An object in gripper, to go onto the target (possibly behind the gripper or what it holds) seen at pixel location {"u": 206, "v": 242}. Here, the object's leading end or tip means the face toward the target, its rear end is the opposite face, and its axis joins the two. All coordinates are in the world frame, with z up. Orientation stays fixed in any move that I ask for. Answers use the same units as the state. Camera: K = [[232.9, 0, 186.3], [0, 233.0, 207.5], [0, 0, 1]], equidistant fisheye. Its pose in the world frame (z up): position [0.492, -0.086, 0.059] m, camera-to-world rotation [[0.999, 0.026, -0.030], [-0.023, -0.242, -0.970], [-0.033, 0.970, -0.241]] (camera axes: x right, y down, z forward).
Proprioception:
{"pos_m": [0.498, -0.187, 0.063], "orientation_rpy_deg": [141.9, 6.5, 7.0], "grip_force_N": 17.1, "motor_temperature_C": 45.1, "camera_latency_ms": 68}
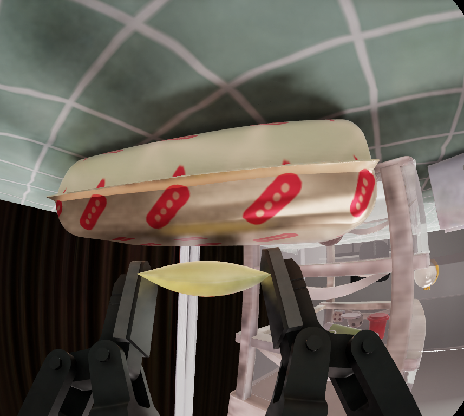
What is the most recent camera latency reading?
68 ms
